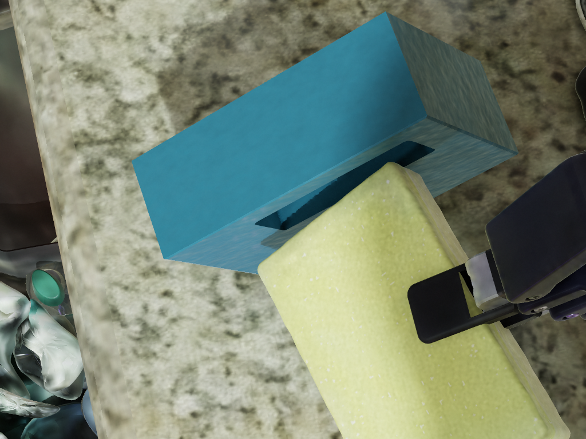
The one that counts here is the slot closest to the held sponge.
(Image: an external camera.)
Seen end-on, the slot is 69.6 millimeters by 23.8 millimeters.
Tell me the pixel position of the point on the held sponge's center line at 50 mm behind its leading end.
[395, 327]
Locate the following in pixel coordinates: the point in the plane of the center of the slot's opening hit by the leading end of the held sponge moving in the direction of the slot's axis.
[328, 199]
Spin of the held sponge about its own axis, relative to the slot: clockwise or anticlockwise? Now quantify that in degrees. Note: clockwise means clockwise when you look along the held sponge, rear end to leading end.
Clockwise, 0.6 deg
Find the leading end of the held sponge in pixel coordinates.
[335, 217]
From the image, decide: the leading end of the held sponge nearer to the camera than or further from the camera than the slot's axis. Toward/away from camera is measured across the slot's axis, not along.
Further
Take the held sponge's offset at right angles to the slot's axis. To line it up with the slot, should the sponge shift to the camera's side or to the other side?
the camera's side
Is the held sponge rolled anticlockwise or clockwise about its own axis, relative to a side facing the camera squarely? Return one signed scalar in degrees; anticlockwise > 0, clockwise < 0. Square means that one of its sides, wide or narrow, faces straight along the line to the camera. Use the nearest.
20.2
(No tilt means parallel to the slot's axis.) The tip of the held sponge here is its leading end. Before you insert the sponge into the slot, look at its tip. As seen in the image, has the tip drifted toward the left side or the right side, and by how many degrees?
The left side, 7.6 degrees
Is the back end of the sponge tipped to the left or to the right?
right
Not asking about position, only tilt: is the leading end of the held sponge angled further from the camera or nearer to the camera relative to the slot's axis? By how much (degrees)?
Further, 8.7 deg
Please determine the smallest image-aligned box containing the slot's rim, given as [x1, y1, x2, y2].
[252, 139, 436, 230]
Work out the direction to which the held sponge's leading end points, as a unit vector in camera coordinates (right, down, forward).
[-0.42, -0.79, 0.45]
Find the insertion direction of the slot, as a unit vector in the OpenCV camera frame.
[-0.32, -0.89, 0.31]
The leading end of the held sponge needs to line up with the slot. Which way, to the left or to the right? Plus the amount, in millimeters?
Right, 6.8 mm
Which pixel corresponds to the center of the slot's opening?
[343, 187]
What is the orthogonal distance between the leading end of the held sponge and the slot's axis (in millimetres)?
10.3 mm
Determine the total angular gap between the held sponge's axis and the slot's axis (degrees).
11.5 deg
